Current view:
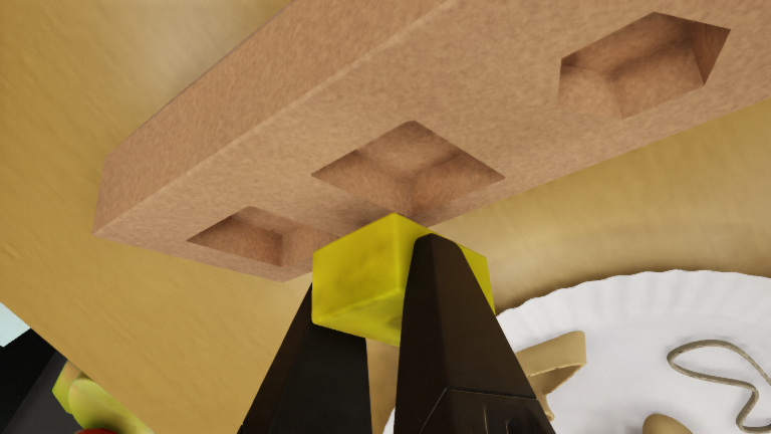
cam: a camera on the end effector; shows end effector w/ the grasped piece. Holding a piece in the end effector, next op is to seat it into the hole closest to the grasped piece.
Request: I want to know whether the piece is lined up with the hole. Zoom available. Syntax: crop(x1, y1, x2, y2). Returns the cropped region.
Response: crop(240, 0, 590, 350)
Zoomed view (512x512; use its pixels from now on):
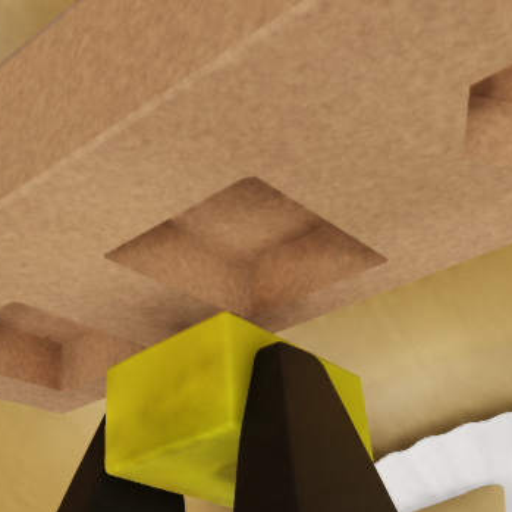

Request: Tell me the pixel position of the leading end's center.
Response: (234, 370)

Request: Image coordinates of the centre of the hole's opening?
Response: (248, 257)

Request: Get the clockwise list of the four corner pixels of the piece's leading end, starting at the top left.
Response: (102, 365), (225, 305), (365, 374), (241, 419)

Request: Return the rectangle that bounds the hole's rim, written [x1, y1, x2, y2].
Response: [98, 173, 392, 318]

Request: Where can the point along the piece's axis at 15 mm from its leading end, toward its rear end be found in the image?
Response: (235, 460)

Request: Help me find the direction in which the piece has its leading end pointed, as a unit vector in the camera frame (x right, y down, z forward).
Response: [0.01, -0.88, 0.48]

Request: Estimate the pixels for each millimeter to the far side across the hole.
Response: 3.2

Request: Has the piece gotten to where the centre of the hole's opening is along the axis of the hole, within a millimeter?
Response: no

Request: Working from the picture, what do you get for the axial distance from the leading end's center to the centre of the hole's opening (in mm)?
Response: 12 mm

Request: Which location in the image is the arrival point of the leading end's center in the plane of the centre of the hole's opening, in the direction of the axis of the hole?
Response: (230, 303)

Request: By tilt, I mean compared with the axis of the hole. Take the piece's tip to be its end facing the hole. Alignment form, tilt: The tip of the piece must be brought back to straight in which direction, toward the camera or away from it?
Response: The tip must be brought back 4° toward the camera.

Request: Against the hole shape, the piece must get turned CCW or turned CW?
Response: CW

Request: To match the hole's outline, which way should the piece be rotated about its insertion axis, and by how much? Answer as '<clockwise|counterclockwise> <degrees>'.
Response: clockwise 3

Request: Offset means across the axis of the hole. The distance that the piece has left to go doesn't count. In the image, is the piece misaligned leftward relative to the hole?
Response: Yes

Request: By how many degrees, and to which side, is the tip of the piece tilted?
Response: 3° to the right

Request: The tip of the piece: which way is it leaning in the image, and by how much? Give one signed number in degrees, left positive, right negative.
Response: -3°

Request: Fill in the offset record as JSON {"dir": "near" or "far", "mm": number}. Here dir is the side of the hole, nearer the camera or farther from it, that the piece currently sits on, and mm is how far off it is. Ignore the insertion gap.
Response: {"dir": "far", "mm": 15}

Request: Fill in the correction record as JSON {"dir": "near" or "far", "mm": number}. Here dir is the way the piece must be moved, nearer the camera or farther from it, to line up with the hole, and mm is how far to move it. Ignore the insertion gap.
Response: {"dir": "near", "mm": 15}

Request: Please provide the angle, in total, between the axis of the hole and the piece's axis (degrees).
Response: 5°

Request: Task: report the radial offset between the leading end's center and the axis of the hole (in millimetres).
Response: 16 mm
